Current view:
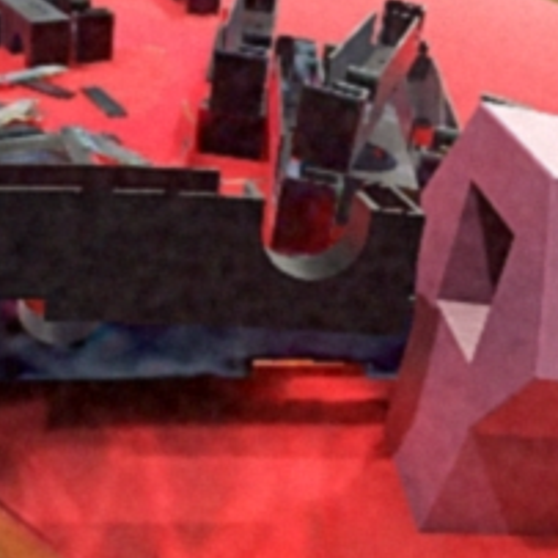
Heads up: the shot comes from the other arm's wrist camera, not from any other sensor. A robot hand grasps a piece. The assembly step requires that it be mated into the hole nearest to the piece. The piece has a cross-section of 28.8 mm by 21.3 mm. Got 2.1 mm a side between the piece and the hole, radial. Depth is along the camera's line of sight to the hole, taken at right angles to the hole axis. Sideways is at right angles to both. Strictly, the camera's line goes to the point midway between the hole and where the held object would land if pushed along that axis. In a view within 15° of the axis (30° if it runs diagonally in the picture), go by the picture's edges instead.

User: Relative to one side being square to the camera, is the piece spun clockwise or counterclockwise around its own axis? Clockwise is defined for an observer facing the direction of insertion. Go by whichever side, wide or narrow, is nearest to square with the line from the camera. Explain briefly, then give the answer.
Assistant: Across its leading end, its midline runs from (386, 316) to (409, 199)
Square to the camera, that would run from (393, 322) to (401, 196)
So it's rolled about 20° clockwise
=> clockwise
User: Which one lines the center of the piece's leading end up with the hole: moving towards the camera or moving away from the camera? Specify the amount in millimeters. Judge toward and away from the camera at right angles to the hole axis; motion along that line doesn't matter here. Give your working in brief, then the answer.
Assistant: Leading end at (397, 259), hole at (471, 270)
Gap along the axis ≈ 14.3 mm
Pushed straight in, it lands at (455, 265)
Its miss has a component of 17.1 px away from the camera
Scale that way ≈ 1.85 px/mm
Offset = 17.1 / 1.85 = 9.2 mm
=> 9.2 mm towards
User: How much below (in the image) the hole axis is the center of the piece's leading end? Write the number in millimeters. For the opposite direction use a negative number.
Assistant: -0.5
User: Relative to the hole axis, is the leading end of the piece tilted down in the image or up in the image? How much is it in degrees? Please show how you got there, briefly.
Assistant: Leading end at (397, 259)
50 mm back along its center line: (178, 243)
If it were straight, that would be at (177, 243)
The difference has a component of 0.4 px down in the image
At about 4.6 px/mm, that's 0.4 / 4.6 = 0.1 mm
Its tail end leans asin(0.1 / 50) = 0° that way
=> 0 deg
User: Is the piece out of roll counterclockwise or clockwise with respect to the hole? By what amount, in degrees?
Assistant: 9 deg counterclockwise
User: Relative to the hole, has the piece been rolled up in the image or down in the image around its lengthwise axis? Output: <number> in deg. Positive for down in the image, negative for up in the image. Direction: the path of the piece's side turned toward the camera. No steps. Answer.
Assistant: -9
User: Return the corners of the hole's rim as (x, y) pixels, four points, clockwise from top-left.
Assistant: (471, 178), (514, 235), (469, 364), (435, 300)
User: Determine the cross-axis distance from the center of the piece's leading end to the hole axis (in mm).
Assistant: 9.3
